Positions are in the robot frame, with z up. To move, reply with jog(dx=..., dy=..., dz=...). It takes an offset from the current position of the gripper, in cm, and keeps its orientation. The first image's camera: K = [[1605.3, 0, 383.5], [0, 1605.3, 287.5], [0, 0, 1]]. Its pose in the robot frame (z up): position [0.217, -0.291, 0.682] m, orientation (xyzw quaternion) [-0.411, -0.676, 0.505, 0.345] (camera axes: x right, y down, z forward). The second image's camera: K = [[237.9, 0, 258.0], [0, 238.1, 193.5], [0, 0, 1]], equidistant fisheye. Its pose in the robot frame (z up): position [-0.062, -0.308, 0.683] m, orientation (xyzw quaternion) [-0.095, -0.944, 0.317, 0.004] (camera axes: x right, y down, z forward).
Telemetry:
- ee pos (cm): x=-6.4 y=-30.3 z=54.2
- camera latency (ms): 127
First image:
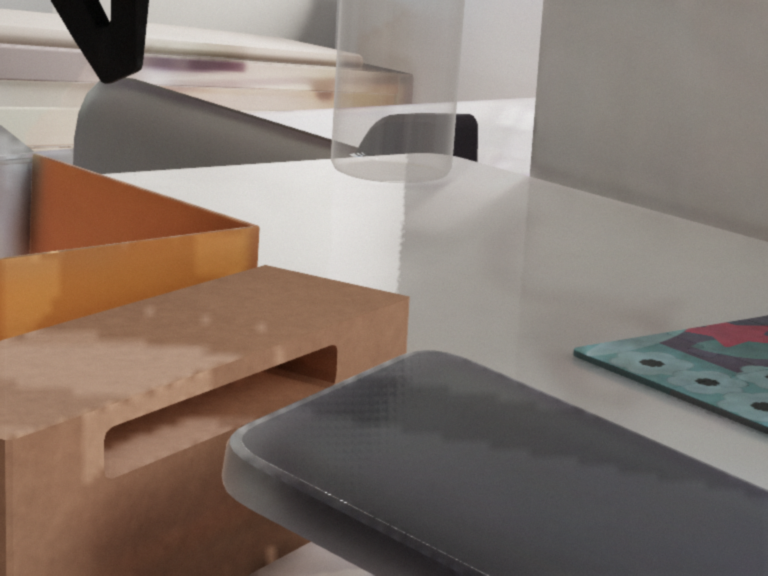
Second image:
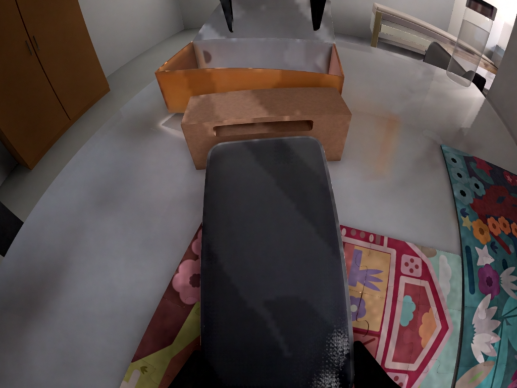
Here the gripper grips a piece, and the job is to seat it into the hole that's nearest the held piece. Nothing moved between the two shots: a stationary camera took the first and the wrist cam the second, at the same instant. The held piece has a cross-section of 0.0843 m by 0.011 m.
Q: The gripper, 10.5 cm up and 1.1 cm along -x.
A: jog(dx=-1.1, dy=0.0, dz=10.5)

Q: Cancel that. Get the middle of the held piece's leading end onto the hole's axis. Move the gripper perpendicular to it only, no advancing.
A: jog(dx=0.0, dy=0.0, dz=-0.6)
